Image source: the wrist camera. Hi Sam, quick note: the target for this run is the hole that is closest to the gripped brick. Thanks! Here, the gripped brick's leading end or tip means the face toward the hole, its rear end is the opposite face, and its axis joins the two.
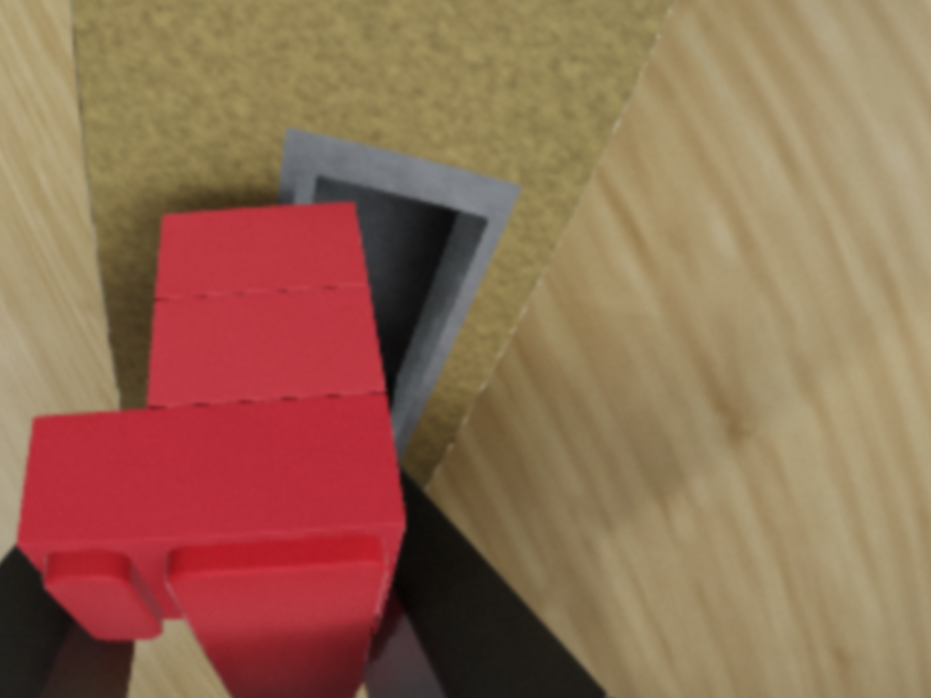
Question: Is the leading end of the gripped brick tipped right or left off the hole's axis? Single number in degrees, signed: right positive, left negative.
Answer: -16
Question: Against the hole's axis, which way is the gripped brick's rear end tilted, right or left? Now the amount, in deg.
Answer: 16 degrees right
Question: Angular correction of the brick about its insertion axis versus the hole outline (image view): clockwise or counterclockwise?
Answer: clockwise
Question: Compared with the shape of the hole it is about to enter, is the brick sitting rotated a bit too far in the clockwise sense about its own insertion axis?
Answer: No
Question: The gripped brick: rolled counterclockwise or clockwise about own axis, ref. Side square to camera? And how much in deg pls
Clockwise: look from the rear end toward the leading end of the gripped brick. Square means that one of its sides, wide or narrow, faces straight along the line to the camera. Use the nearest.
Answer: 1 degree counterclockwise
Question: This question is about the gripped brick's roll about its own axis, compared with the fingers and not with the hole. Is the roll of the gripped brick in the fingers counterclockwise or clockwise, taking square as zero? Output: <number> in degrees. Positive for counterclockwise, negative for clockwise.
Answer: +4
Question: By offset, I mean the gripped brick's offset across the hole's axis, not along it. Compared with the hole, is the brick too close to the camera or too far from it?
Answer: Too close
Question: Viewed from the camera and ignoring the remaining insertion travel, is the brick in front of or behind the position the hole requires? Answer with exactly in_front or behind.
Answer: in_front
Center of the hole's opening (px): (349, 358)
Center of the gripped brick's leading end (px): (272, 377)
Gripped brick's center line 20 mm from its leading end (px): (282, 551)
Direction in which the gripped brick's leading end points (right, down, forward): [-0.07, -0.83, 0.55]
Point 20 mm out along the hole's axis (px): (315, 509)
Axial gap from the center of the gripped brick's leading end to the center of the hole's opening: 7 mm
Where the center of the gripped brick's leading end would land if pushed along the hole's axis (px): (287, 326)
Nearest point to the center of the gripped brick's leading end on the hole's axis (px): (338, 409)
